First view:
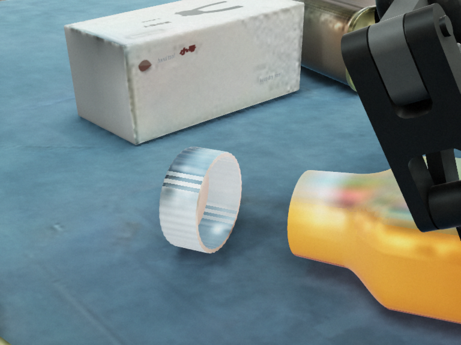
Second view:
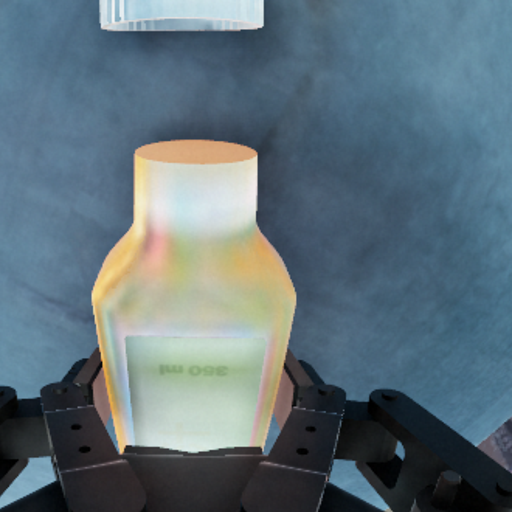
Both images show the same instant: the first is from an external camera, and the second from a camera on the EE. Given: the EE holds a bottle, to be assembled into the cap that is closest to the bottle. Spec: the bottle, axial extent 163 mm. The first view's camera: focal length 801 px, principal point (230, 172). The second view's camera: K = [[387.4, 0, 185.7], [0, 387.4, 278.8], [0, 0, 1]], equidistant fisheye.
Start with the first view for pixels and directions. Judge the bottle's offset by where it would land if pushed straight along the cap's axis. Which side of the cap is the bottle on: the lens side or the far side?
the far side
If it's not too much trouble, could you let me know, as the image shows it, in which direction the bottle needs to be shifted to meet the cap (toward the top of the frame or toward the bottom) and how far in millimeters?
Toward the bottom of the frame, 2 mm
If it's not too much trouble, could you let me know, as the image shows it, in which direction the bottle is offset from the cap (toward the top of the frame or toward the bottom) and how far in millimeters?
Toward the top of the frame, 2 mm
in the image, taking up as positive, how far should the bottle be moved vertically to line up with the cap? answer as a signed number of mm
-2 mm
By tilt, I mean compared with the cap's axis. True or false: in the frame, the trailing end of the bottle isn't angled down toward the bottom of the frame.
True
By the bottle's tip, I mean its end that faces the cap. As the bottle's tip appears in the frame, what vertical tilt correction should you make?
Tip tilted up
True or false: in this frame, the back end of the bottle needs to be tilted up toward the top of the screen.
False
